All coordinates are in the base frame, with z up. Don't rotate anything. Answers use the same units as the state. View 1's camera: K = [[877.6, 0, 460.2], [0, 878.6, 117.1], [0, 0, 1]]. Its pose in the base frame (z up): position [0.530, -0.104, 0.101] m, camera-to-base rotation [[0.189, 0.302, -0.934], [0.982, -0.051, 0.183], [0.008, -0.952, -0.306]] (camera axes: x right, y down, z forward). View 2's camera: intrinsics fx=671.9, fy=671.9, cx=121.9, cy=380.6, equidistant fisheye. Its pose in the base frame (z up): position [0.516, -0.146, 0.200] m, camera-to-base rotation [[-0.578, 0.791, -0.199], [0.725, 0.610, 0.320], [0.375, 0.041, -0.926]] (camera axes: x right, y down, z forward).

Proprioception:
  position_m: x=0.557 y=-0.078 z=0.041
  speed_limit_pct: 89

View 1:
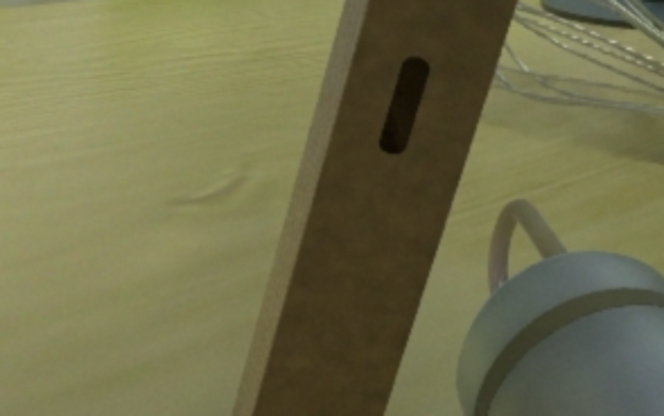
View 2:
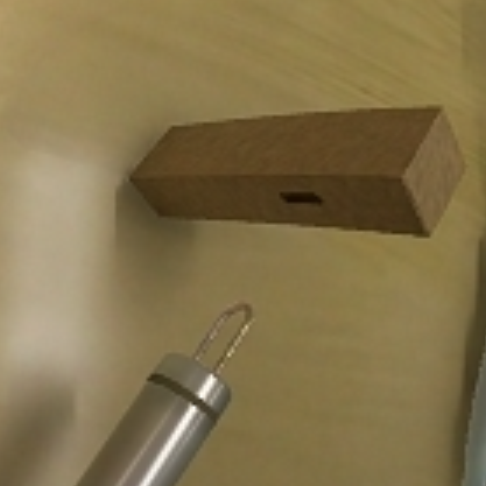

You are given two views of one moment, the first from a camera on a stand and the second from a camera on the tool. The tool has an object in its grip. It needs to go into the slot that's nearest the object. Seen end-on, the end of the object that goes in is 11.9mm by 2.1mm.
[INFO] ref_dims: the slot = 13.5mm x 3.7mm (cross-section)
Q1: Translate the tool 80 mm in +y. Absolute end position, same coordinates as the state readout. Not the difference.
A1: x=0.557 y=0.002 z=0.041
